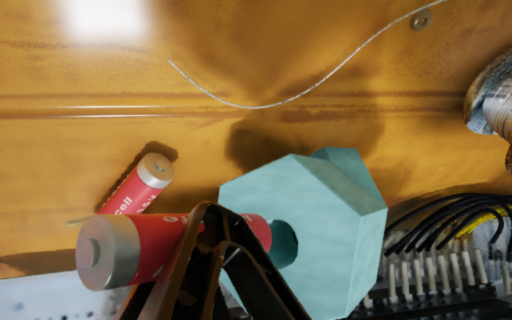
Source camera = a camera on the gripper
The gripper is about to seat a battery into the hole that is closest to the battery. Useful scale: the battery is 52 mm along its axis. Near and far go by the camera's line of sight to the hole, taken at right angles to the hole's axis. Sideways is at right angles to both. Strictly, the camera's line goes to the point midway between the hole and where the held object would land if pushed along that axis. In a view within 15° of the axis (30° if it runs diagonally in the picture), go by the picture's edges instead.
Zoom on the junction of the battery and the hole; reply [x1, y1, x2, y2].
[90, 10, 400, 320]
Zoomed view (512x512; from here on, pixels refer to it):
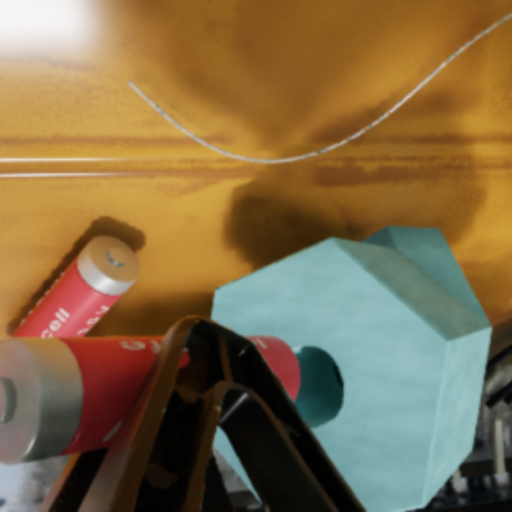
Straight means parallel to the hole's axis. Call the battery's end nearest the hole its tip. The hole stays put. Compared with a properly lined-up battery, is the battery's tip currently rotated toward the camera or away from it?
The tip is rotated 6° toward the camera.
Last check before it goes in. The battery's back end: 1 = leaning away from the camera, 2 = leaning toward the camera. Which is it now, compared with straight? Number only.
1
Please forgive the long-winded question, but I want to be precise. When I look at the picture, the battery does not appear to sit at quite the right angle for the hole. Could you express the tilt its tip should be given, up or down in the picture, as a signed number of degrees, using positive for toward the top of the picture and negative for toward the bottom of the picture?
+6°
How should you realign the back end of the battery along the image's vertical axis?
Tilt it down
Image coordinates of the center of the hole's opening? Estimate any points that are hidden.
(306, 386)
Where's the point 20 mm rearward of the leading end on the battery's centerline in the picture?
(193, 382)
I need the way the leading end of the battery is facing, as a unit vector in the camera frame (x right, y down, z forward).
[0.60, 0.12, 0.79]
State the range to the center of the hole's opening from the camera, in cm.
11.8 cm
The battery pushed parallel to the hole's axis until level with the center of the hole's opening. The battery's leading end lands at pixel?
(301, 367)
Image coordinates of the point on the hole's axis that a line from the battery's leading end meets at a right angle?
(277, 395)
